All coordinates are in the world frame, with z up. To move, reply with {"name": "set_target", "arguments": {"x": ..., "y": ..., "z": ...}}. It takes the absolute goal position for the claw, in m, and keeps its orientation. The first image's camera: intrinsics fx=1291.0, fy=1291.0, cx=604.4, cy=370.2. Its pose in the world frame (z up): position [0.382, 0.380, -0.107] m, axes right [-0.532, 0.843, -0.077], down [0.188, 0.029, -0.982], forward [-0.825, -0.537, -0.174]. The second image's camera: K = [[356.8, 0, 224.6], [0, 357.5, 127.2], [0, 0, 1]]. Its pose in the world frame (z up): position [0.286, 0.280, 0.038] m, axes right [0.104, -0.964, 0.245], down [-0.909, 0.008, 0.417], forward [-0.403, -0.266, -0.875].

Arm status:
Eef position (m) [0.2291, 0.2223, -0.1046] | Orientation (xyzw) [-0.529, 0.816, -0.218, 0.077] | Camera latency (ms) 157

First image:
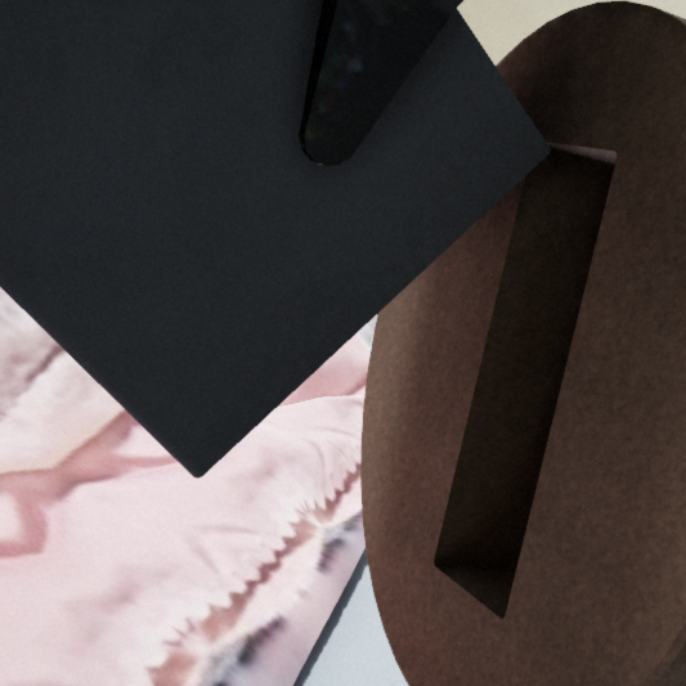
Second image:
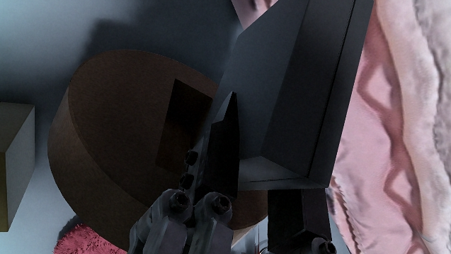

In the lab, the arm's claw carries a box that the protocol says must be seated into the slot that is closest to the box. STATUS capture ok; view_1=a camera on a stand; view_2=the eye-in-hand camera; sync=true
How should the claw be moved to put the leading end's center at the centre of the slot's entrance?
{"name": "set_target", "arguments": {"x": 0.2129, "y": 0.2439, "z": -0.1206}}
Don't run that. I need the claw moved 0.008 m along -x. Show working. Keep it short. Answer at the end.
Now at [0.2291, 0.2223, -0.1046]
Move by [-0.0080, 0.0000, 0.0000]
x: 0.2291 - 0.0080 = 0.2211
y: 0.2223 + 0.0000 = 0.2223
z: -0.1046 + 0.0000 = -0.1046
Answer: {"name": "set_target", "arguments": {"x": 0.2211, "y": 0.2223, "z": -0.1046}}
